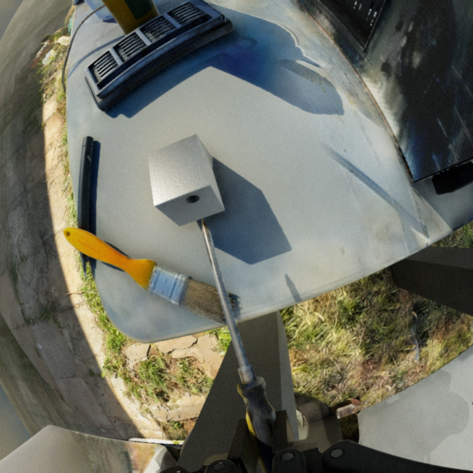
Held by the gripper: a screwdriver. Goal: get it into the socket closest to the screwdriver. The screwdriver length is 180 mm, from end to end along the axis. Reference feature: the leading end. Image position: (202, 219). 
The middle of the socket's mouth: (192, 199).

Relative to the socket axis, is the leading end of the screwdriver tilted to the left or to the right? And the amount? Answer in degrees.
1° right

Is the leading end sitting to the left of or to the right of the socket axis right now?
Right

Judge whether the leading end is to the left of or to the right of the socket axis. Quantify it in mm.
3 mm right

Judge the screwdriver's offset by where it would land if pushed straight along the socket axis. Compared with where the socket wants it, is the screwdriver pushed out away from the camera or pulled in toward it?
Pulled in

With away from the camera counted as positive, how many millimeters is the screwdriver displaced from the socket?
-3 mm
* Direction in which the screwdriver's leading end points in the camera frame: [-0.27, -0.92, 0.30]

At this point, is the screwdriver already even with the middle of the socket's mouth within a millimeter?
No
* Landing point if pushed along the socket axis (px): (196, 195)
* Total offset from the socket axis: 4 mm
